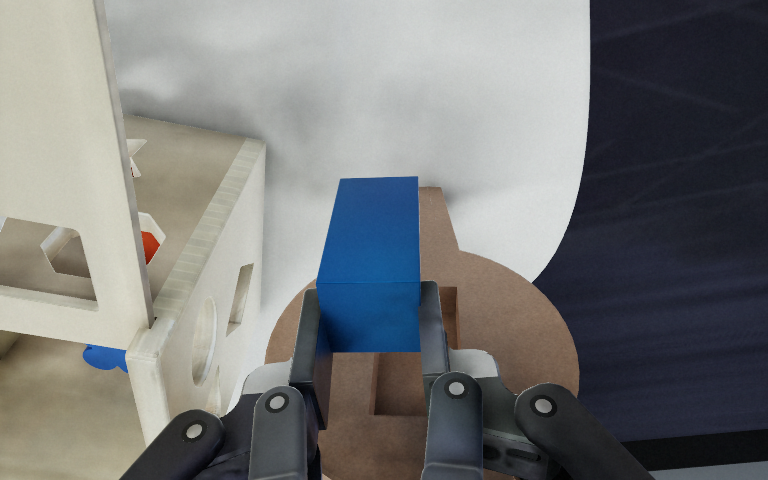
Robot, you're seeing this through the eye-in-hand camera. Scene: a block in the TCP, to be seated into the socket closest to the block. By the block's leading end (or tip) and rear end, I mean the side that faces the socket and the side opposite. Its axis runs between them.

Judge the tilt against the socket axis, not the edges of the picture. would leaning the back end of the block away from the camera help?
no
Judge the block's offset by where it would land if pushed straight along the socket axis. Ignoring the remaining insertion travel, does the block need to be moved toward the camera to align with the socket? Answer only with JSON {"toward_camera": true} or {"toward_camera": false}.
{"toward_camera": true}
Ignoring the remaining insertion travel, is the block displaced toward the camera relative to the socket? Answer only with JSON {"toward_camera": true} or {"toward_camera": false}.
{"toward_camera": false}
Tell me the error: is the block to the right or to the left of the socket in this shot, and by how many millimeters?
To the left, 13.0 millimeters
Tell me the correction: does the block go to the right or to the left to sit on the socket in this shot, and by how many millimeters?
To the right, 13.0 millimeters
